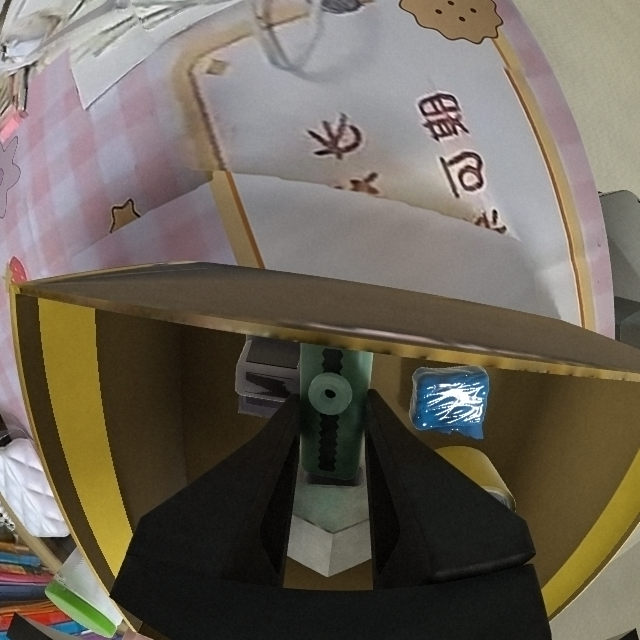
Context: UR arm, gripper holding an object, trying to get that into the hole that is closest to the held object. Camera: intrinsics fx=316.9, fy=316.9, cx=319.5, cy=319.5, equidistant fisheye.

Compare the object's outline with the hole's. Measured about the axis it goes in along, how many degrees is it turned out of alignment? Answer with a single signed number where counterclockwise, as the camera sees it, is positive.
-12.7 degrees
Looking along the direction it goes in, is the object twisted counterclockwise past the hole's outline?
No.
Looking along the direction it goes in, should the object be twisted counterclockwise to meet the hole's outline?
Yes.
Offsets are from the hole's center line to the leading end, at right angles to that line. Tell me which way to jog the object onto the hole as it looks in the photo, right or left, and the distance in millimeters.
Right, 2 millimeters
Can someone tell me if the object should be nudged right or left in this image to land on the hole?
It should be nudged right.
